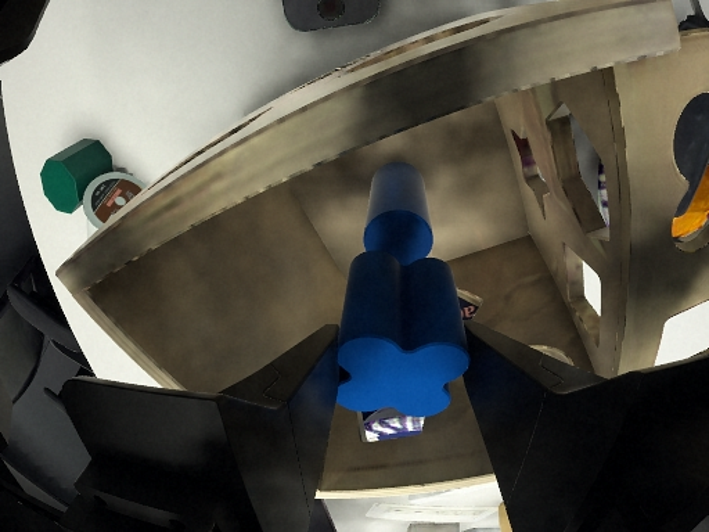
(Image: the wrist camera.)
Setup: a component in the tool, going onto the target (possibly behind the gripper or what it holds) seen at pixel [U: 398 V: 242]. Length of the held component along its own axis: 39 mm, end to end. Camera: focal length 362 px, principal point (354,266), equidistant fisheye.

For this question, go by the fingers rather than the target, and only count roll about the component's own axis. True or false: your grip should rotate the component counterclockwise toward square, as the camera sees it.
True
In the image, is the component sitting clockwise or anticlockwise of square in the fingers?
clockwise
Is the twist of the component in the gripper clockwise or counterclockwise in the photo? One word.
clockwise
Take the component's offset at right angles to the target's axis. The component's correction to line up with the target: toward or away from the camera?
Toward
